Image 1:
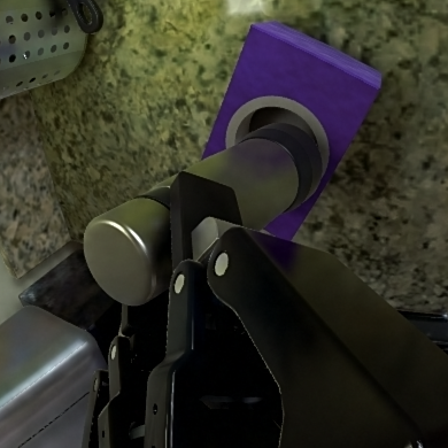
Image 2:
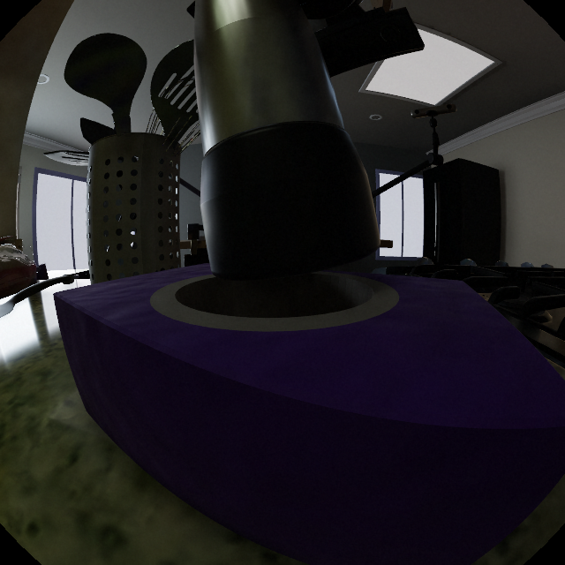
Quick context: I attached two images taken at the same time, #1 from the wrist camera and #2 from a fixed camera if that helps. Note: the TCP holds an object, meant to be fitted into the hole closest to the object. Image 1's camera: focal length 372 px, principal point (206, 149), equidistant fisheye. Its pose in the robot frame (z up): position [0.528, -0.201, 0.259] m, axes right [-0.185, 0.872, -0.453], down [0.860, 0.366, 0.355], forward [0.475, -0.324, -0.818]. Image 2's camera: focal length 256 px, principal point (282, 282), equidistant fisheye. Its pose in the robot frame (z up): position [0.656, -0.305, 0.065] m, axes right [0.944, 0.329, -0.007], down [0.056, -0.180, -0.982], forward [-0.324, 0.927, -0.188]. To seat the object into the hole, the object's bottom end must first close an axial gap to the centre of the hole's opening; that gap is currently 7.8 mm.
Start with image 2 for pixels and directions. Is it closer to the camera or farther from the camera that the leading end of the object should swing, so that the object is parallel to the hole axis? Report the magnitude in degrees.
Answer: 4° closer
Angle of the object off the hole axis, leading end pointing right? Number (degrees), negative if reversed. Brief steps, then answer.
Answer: Leading end at (295, 256)
50 mm back along its center line: (266, 103)
If it were straight, that would be at (294, 105)
The difference has a component of 27.5 px left
At about 3.17 px/mm, that's 27.5 / 3.17 = 8.7 mm
Its tail end leans asin(8.7 / 50) = 10° that way, so its leading end points right
Final answer: +10
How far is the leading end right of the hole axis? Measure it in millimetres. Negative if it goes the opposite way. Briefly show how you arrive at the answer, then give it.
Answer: Leading end at (295, 256), hole at (274, 286)
Gap along the axis ≈ 7.8 mm
Pushed straight in, it lands at (295, 281)
Its miss has a component of 21.5 px right
Scale that way ≈ 3.35 px/mm
Offset = 21.5 / 3.35 = 6.4 mm
Final answer: +6.4
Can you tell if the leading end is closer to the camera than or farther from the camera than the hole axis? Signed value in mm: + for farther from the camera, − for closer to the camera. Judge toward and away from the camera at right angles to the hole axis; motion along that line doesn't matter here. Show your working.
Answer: Image 2: leading end at (295, 256), hole at (274, 286)
Image 1: leading end at (282, 164), hole at (275, 149)
Let g be the gap along the axis, d the offset away from image 2's camera, and s the offset to the right in image 2
s ≈ 6.4 mm
In image 2 it looks 9.0 mm out along the axis: 0.98 g + 0.2 d - 0.01 s = 9.0
In image 1 it looks 9.4 mm across the axis (right is positive): 0.78 d + 0.62 s = 9.4
Solving: g = 7.8 mm, d = 7.0 mm
Final answer: +7.0
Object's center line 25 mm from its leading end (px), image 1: (266, 174)
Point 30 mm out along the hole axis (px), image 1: (259, 168)
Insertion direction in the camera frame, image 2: [0.01, 0.98, 0.19]
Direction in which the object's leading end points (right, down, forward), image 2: [0.18, 0.95, 0.26]
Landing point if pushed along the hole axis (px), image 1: (286, 159)
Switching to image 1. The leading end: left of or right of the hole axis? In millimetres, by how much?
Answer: 7.6 mm right
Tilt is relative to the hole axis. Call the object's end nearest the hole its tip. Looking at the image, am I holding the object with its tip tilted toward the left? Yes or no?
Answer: No
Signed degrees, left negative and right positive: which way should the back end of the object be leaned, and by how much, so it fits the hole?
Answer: +5°
